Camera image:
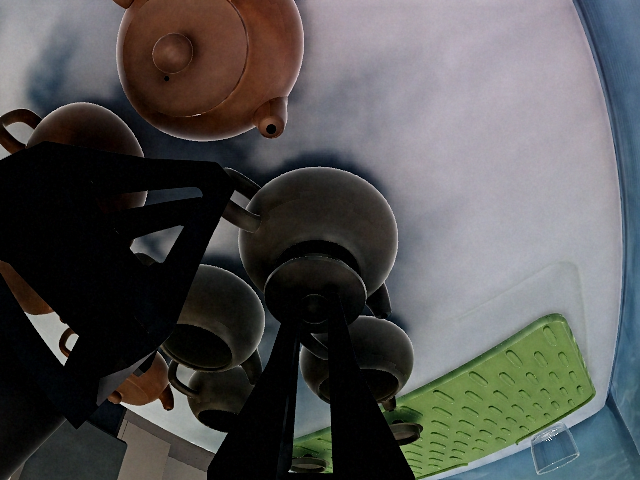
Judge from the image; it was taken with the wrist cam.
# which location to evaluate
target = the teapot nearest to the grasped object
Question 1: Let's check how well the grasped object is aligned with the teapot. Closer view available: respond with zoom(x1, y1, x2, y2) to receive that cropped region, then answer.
zoom(240, 190, 400, 350)
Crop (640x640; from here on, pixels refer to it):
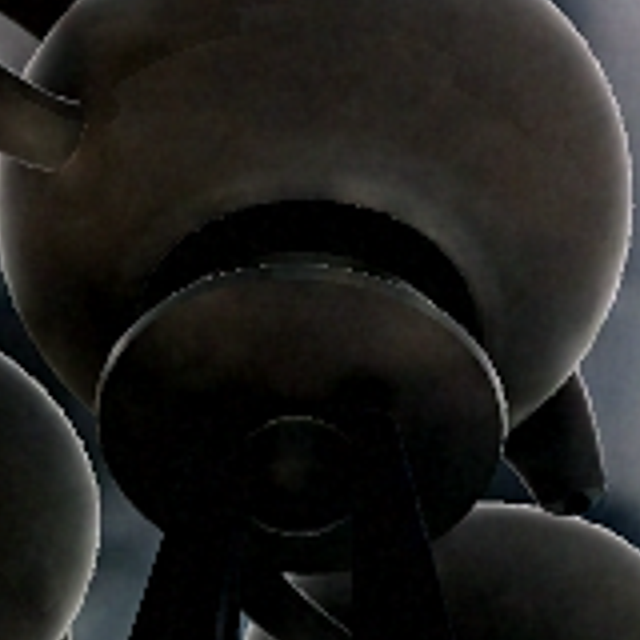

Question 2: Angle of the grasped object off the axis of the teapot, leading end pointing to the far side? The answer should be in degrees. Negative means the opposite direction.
1

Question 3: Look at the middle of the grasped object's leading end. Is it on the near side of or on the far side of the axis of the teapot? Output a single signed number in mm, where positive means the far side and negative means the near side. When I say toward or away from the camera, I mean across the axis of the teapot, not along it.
3

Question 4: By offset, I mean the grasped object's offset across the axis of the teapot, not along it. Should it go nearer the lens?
Yes

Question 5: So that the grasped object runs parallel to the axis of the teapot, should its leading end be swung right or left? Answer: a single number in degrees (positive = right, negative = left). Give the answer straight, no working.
-1

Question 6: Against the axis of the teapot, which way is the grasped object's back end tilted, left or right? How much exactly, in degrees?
left, 1 degree
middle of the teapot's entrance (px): (304, 343)
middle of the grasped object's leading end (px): (303, 378)
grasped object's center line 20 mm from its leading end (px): (296, 505)
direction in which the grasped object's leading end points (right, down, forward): [0.03, -0.55, 0.84]
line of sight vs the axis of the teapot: 41 degrees
